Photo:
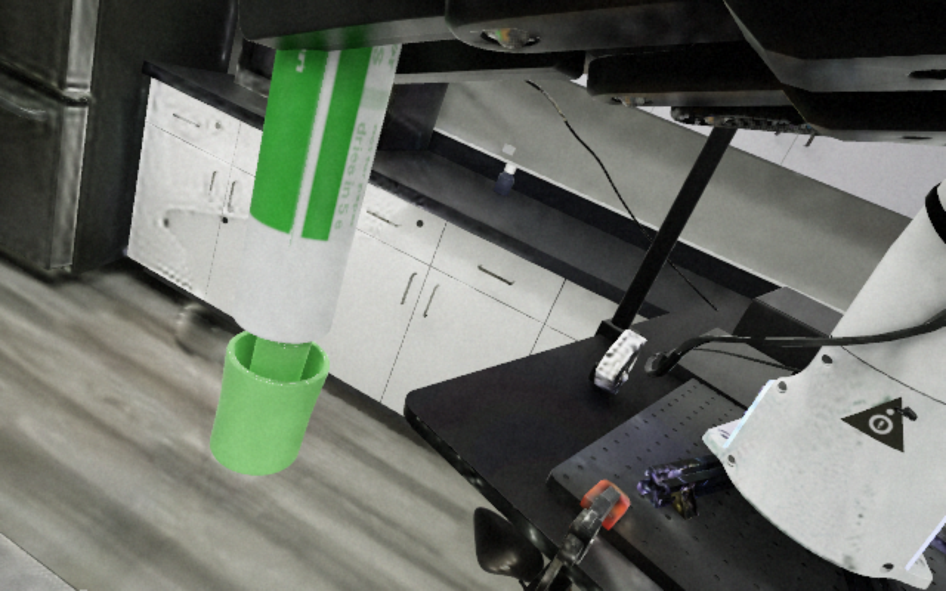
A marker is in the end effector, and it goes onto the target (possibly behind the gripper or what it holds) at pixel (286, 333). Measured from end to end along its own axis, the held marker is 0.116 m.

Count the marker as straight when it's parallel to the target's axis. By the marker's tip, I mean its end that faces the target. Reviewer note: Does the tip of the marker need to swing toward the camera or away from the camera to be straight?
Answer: The tip needs to swing 2° away from the camera.
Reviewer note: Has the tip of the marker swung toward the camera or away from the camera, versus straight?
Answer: The tip has swung 2° toward the camera.
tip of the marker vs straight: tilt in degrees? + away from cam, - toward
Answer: -2°
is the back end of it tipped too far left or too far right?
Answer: left
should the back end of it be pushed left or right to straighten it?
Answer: right
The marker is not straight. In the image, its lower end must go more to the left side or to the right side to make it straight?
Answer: left
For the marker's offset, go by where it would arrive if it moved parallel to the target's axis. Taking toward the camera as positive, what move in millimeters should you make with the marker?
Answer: -1.7 mm
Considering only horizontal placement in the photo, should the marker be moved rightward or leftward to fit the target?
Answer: It should be moved rightward.
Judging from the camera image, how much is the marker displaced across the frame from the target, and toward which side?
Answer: 1.2 mm toward the left
